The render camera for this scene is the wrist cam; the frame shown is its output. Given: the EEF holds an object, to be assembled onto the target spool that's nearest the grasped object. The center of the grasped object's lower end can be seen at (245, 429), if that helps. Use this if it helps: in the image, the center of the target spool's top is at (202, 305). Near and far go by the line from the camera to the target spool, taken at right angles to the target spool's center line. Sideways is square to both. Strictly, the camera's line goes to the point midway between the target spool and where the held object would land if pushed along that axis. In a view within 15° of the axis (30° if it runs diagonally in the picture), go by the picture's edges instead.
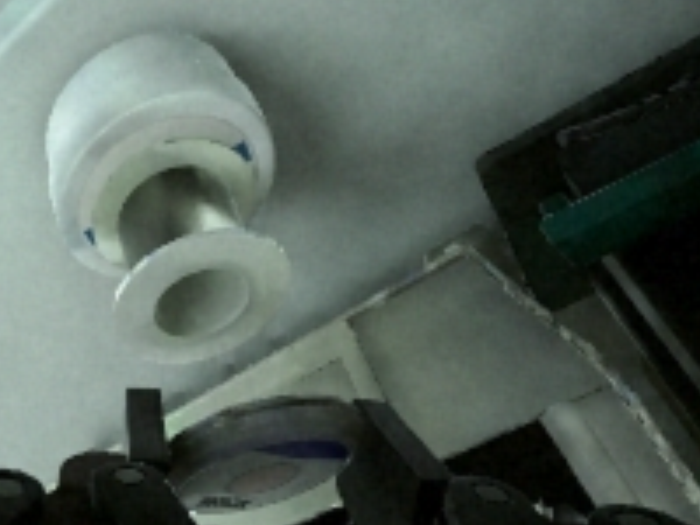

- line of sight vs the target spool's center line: 52 degrees
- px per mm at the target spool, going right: 4.4
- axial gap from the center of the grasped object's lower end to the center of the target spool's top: 33.8 mm
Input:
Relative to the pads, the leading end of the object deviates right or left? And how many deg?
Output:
left, 14 degrees
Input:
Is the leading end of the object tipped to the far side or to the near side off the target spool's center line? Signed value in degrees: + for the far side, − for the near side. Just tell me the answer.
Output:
-6
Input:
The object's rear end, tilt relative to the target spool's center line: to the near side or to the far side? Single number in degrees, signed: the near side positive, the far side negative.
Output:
-6
